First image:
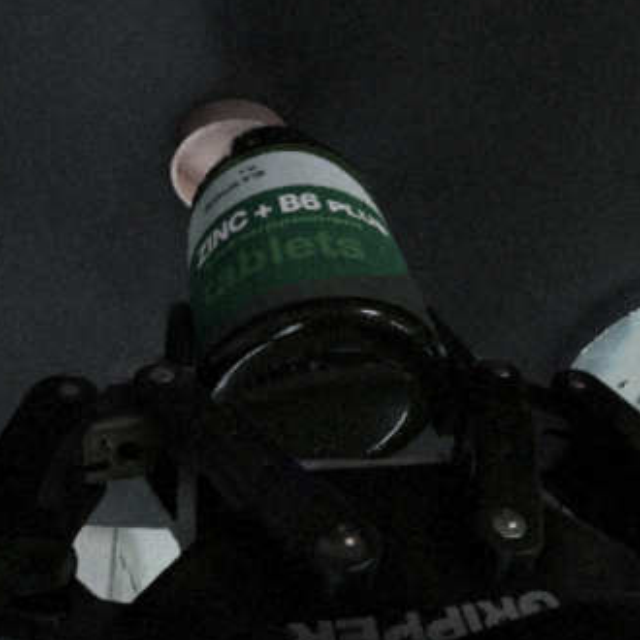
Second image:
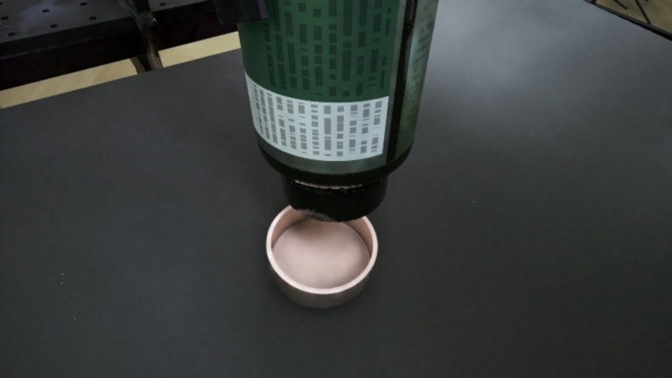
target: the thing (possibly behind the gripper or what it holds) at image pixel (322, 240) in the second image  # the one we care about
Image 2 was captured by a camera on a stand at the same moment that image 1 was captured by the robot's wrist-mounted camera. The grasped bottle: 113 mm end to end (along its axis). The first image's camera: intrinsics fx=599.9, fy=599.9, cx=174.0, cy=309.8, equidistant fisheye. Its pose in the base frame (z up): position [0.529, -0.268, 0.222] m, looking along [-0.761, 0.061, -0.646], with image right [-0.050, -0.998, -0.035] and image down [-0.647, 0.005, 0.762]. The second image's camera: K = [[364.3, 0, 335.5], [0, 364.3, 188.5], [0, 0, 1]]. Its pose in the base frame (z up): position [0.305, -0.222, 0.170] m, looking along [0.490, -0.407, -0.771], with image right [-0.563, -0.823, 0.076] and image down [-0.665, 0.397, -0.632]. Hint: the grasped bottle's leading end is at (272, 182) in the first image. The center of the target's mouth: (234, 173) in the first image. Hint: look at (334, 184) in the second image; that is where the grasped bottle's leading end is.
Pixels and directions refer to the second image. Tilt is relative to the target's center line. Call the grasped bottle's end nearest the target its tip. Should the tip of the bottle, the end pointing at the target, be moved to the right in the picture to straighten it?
No

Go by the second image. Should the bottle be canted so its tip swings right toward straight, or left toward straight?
Left

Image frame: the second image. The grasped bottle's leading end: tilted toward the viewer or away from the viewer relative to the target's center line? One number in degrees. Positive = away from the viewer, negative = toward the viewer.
-8

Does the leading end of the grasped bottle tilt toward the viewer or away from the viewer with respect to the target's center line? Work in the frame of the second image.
Toward

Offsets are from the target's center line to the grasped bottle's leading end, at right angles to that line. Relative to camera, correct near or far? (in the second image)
Near
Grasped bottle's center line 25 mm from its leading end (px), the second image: (335, 140)
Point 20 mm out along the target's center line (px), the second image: (324, 216)
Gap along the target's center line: 21 mm
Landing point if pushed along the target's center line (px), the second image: (331, 211)
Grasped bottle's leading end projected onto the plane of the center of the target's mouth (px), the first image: (267, 150)

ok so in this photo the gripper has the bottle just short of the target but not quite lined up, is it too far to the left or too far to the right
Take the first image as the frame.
too far to the right

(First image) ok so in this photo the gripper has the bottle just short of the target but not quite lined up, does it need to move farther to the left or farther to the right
farther to the left
